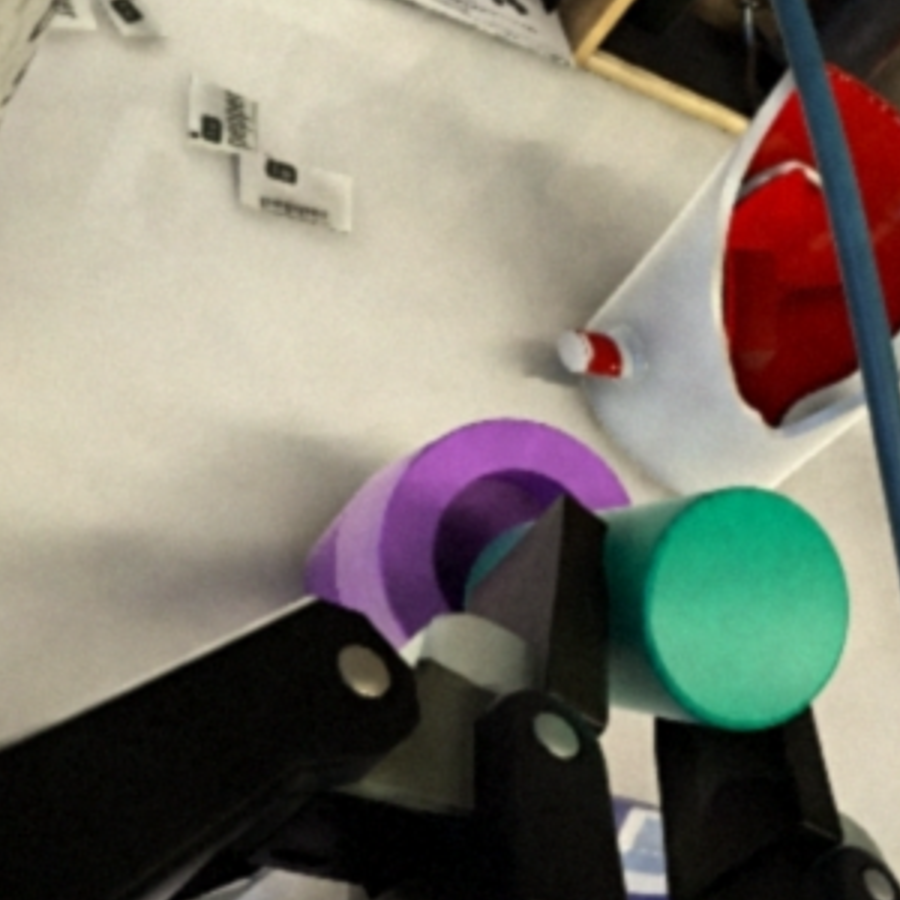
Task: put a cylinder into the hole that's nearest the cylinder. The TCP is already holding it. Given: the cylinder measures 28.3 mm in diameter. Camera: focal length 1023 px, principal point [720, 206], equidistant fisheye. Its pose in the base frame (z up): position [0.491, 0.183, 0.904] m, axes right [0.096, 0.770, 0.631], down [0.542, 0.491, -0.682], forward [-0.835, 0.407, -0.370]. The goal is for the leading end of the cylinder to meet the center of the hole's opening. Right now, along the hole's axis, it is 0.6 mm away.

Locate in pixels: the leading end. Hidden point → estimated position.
[545, 606]
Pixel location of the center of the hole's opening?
[519, 557]
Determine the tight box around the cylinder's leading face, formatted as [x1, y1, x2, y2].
[462, 521, 622, 690]
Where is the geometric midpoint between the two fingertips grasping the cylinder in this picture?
[637, 621]
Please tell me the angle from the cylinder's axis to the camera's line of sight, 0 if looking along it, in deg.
23 degrees
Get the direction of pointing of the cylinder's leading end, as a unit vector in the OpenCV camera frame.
[-0.53, 0.33, 0.78]
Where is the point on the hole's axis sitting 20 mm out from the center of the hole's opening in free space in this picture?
[568, 550]
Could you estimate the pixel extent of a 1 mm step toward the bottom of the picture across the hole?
6.1
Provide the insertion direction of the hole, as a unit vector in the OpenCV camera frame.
[-0.53, 0.35, 0.77]
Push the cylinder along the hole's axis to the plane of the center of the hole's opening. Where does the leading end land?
[543, 606]
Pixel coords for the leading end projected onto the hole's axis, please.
[521, 557]
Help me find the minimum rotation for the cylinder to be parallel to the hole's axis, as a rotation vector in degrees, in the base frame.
[1, -1, 0]
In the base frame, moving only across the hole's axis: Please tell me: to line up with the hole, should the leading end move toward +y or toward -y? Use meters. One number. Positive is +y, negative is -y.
-0.0064
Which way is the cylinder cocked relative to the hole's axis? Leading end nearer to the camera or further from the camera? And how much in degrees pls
0 degrees
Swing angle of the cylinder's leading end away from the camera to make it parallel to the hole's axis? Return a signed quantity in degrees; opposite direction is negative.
0
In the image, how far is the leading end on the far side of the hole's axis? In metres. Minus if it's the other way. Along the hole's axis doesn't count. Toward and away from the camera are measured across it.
0.0033
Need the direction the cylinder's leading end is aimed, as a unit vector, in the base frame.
[-0.53, 0.07, -0.85]
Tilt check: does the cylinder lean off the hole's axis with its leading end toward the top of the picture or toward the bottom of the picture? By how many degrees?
Up, 1 degree
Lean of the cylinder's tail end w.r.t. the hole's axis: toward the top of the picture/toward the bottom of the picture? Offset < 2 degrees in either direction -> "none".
none
